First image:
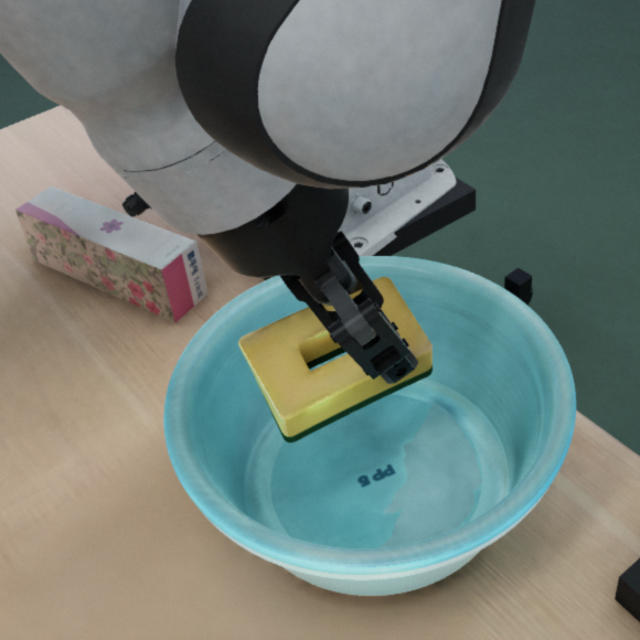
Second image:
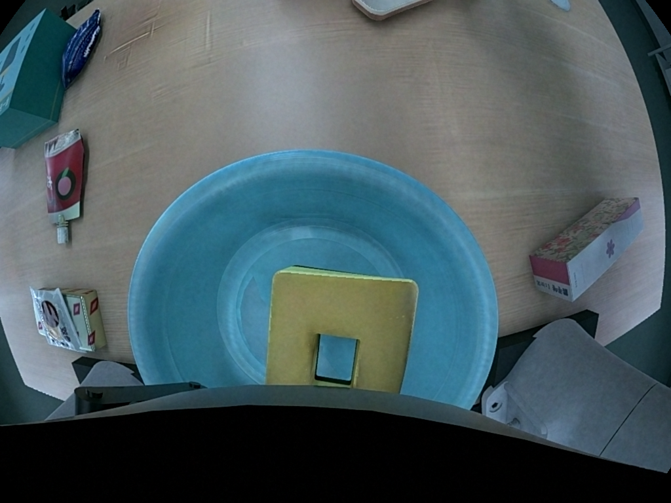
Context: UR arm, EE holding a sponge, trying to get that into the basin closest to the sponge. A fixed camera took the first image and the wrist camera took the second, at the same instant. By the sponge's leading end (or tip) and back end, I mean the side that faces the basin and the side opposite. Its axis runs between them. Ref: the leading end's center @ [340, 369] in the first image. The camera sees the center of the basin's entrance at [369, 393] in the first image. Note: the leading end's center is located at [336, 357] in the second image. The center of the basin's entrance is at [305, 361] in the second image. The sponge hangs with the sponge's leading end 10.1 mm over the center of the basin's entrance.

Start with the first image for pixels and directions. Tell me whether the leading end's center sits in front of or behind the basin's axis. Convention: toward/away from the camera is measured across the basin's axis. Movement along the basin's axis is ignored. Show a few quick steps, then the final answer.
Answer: The first image: leading end at [340, 369], basin at [369, 393]
The second image: leading end at [336, 357], basin at [305, 361]
Let g be the gap along the axis, d the offset away from the first image's camera, and s the offset to the right in the first image
s ≈ -15.9 mm
In the first image it looks 16.0 mm out along the axis: 0.67 g + 0.74 d + 0.02 s = 16.0
In the second image it looks 16.9 mm across the axis (right is positive): 0.96 d - 0.3 s = 16.9
Solving: g = 10.4 mm, d = 12.6 mm
Answer: Behind
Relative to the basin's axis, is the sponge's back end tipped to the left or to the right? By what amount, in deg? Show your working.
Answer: Leading end at [340, 369]
20 mm back along its center line: [336, 349]
If it were straight, that would be at [338, 345]
The difference has a component of 1.9 px to the left
At about 1.68 px/mm, that's 1.9 / 1.68 = 1.1 mm
Its back end leans asin(1.1 / 20) = 3° that way, so its leading end points to the right
Answer: Left, 3 deg
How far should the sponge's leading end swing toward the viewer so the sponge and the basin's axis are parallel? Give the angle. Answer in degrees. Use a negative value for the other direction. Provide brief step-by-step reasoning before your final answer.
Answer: Leading end at [340, 369]
20 mm back along its center line: [336, 349]
If it were straight, that would be at [338, 345]
The difference has a component of 3.5 px toward the viewer
At about 1.18 px/mm, that's 3.5 / 1.18 = 3.0 mm
Its back end leans asin(3.0 / 20) = 9° that way, so its leading end points away from the viewer
Answer: 9
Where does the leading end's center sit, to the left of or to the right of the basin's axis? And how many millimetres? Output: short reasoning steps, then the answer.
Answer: Leading end at [340, 369], basin at [369, 393]
Gap along the axis ≈ 10.1 mm
Pushed straight in, it lands at [342, 380]
Its miss has a component of 25.9 px to the left
Scale that way ≈ 1.63 px/mm
Offset = 25.9 / 1.63 = 15.9 mm
Answer: Left, 15.9 mm
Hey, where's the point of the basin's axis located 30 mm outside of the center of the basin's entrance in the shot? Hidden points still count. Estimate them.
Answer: [366, 358]
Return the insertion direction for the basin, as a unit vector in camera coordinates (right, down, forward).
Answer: [0.06, 0.81, 0.59]
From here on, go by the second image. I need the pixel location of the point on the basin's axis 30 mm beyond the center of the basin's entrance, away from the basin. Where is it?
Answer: [301, 388]
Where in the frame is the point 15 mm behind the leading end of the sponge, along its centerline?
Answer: [334, 367]
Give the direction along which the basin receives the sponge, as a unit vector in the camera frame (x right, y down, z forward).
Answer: [-0.02, -0.11, 0.99]
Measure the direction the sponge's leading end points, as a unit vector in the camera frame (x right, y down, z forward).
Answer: [0.08, 0.01, 1.00]
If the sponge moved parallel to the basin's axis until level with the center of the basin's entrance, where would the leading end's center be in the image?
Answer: [336, 349]
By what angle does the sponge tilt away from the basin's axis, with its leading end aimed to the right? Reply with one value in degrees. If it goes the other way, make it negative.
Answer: 6
